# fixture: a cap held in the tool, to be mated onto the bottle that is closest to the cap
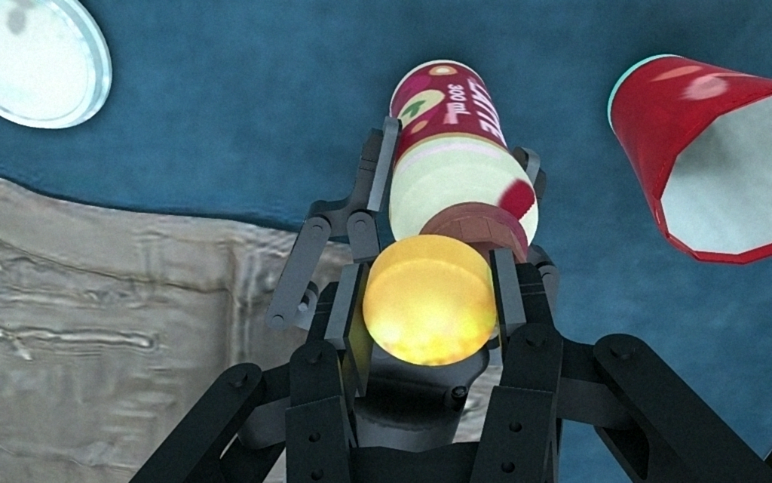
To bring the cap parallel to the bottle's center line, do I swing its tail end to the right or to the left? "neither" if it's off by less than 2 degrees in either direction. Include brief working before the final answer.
Leading end at (431,284)
10 mm back along its center line: (430,303)
If it were straight, that would be at (433,304)
The difference has a component of 2.4 px to the left
At about 3.38 px/mm, that's 2.4 / 3.38 = 0.7 mm
Its tail end leans asin(0.7 / 10) = 4° that way, so its leading end points to the right
So: right
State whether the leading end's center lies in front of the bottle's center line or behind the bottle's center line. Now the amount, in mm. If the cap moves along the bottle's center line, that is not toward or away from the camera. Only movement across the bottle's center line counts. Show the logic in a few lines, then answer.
Leading end at (431,284), bottle at (476,282)
Gap along the axis ≈ 3.7 mm
Pushed straight on, it lands at (431,277)
Its miss has a component of 11.0 px toward the viewer
Scale that way ≈ 2.56 px/mm
Offset = 11.0 / 2.56 = 4.3 mm
So: in front, 4.3 mm
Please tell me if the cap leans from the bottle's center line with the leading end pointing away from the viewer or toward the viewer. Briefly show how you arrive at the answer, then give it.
If it were straight, the cap would be seen about 36° from end-on
It's seen about 35° from end-on
Its tail end leans 36 - 35 = 1° toward the viewer, so its leading end points away from the viewer
So: away
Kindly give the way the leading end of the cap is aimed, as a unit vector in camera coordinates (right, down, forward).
[0.09, -0.52, 0.85]
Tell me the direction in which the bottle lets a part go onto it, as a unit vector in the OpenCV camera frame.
[0.02, -0.53, 0.85]
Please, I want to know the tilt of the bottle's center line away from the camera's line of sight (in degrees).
37 degrees
